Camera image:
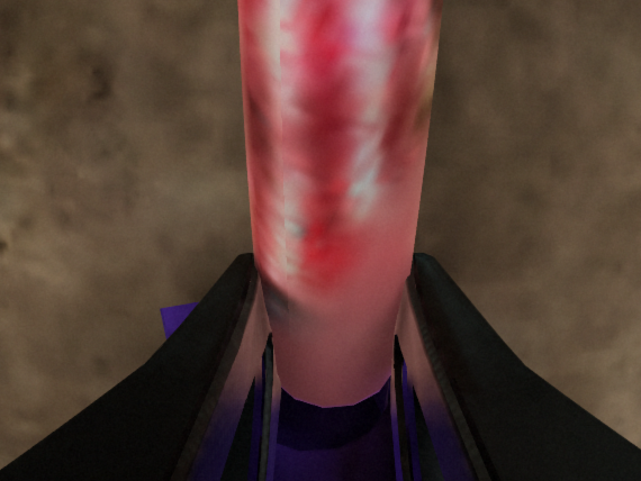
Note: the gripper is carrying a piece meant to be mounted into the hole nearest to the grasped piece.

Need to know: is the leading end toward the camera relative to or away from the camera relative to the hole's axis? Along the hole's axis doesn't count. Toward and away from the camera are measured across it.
away
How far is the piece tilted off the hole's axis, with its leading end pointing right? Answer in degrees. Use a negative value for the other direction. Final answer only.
1
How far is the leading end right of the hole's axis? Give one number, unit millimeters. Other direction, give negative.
3.1
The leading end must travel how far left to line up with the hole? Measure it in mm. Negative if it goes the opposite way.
3.1
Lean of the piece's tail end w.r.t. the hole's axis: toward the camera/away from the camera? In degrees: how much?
toward, 1°
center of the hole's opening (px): (311, 384)
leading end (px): (330, 360)
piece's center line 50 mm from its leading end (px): (337, 114)
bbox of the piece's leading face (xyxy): [269, 315, 391, 410]
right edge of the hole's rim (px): (389, 386)
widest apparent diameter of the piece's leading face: 123 px
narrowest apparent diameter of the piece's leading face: 96 px
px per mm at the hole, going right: 6.0
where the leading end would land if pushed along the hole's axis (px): (330, 374)
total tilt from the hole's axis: 1°
